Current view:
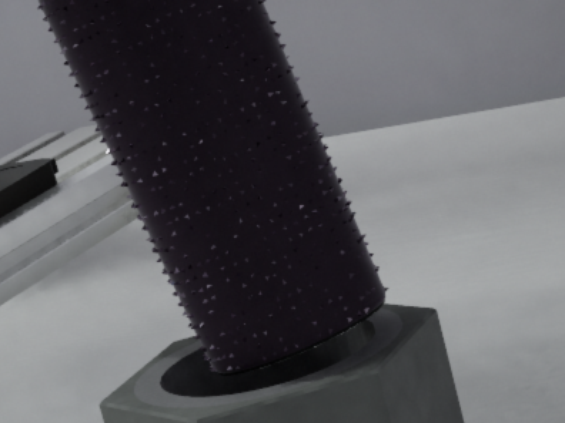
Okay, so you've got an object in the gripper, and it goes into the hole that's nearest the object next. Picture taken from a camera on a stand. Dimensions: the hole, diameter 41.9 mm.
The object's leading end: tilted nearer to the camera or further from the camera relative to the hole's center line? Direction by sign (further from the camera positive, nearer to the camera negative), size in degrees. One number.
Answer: -6
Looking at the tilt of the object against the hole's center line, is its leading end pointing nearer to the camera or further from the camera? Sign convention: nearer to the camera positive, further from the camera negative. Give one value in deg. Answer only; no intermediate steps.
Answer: 6
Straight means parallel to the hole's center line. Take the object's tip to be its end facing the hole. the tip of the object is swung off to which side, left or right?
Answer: right
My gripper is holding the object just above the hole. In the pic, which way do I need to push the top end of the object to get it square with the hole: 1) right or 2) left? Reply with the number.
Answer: 1
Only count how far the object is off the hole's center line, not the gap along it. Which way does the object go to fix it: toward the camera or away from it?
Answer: Away from the camera, 5.9 mm.
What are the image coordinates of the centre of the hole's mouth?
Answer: (267, 354)
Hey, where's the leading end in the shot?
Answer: (301, 336)
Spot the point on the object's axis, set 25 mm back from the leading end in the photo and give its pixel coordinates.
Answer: (247, 214)
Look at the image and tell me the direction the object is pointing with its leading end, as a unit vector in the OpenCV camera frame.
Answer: [0.41, 0.90, 0.14]
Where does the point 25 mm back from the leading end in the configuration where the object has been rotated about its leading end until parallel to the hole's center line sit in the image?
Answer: (268, 209)
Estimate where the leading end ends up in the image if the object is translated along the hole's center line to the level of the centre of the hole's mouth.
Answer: (306, 353)
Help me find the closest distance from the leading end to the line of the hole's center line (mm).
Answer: 9.2
